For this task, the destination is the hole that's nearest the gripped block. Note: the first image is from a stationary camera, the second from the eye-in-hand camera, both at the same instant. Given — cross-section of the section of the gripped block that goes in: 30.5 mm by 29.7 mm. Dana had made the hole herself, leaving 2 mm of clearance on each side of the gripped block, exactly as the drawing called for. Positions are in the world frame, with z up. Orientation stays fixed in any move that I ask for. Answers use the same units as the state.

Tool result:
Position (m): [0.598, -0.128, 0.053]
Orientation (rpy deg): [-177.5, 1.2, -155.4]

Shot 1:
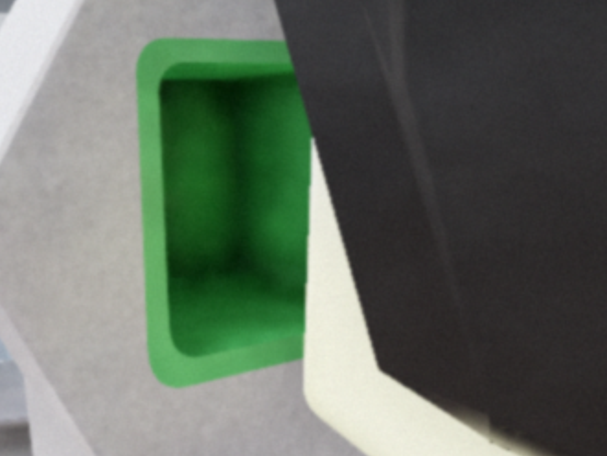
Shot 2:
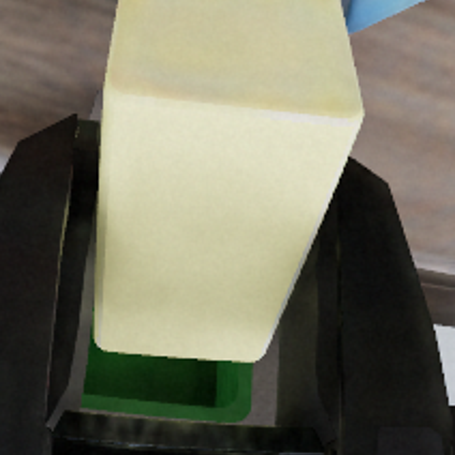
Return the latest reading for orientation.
[-177.5, 1.2, -155.4]
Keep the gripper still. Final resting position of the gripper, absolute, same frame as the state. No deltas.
[0.598, -0.128, 0.053]
